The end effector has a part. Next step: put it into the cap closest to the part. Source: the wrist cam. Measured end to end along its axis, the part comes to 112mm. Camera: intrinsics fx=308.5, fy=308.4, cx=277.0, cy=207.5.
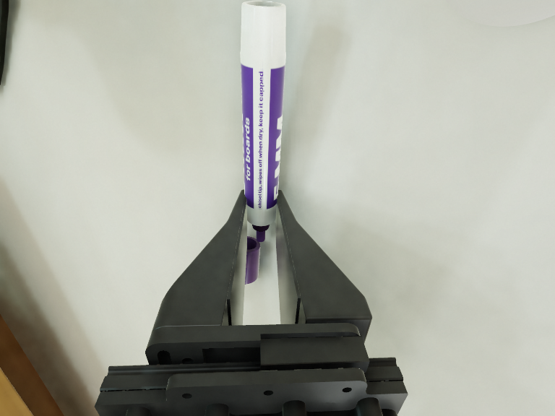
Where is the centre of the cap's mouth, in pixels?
(247, 243)
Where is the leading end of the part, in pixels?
(260, 241)
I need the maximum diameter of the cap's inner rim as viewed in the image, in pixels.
19 px
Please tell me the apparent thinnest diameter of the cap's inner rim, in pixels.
12 px
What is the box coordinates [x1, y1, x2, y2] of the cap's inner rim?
[237, 237, 256, 249]
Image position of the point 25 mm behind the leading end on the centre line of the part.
(261, 207)
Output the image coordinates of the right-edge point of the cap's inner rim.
(256, 244)
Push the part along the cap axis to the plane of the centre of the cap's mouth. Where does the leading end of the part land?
(259, 247)
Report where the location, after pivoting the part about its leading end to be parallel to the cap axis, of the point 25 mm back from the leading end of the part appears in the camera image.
(266, 202)
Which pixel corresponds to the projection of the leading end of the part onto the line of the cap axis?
(248, 237)
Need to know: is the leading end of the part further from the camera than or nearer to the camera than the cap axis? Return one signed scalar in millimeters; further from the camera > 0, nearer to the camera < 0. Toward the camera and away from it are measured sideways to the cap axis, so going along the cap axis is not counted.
-2.4
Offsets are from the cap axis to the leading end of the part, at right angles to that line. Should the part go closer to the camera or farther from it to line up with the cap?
Farther
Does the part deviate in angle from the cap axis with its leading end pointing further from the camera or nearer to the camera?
Further
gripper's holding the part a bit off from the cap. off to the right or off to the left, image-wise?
to the right
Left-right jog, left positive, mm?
7.3 mm
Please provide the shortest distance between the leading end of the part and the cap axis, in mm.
7.7 mm
